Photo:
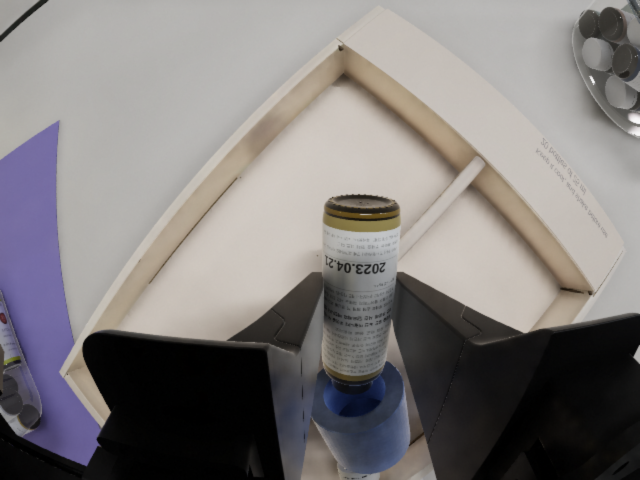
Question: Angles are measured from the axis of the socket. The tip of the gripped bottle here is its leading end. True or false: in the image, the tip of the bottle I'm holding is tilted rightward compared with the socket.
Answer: False

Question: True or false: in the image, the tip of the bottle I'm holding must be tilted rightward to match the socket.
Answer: True

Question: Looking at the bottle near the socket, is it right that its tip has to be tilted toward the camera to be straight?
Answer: No

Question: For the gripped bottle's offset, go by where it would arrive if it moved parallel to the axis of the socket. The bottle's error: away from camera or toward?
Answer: Away from the camera.

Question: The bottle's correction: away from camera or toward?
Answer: Toward the camera.
